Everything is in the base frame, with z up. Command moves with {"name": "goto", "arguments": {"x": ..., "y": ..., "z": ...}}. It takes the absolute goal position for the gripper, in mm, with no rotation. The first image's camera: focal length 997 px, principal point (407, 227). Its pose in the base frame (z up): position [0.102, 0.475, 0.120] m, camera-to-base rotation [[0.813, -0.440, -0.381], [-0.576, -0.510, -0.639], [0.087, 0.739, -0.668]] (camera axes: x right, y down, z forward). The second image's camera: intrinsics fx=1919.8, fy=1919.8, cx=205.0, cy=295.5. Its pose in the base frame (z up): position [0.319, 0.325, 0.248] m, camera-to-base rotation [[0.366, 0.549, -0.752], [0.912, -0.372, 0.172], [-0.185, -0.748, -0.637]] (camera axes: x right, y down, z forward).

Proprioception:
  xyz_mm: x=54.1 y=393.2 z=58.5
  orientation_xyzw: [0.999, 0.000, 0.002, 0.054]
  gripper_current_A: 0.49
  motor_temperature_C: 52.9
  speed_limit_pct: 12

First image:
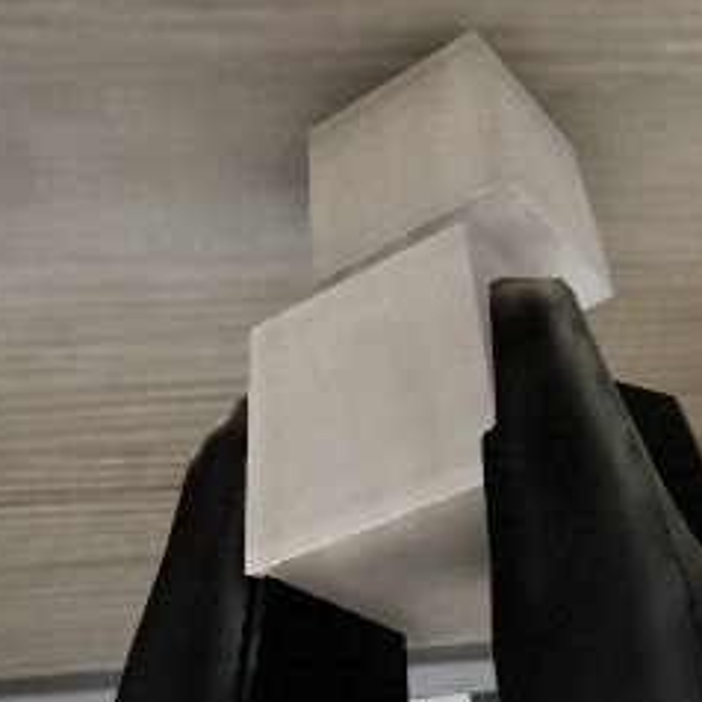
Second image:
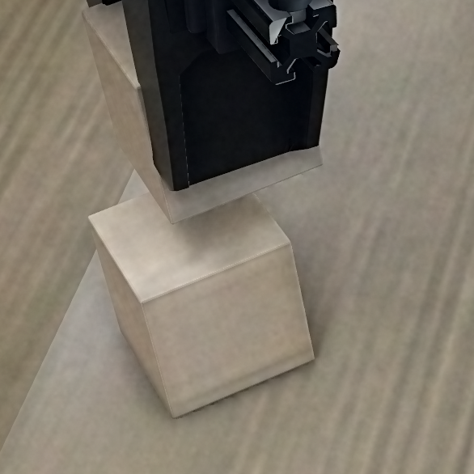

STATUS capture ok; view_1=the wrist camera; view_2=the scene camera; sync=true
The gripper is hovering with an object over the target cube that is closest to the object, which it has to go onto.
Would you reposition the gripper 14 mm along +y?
{"name": "goto", "arguments": {"x": 54.1, "y": 407.2, "z": 58.5}}
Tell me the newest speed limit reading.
12%
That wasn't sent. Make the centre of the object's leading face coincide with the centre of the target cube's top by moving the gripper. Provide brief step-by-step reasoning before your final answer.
Now at x=54.1 y=393.2 z=58.5
Move by x=1.8 y=-9.2 z=-11.1
x: 54.1 + 1.8 = 55.9
y: 393.2 - 9.2 = 384.0
z: 58.5 - 11.1 = 47.4
So: {"name": "goto", "arguments": {"x": 55.9, "y": 384.0, "z": 47.4}}
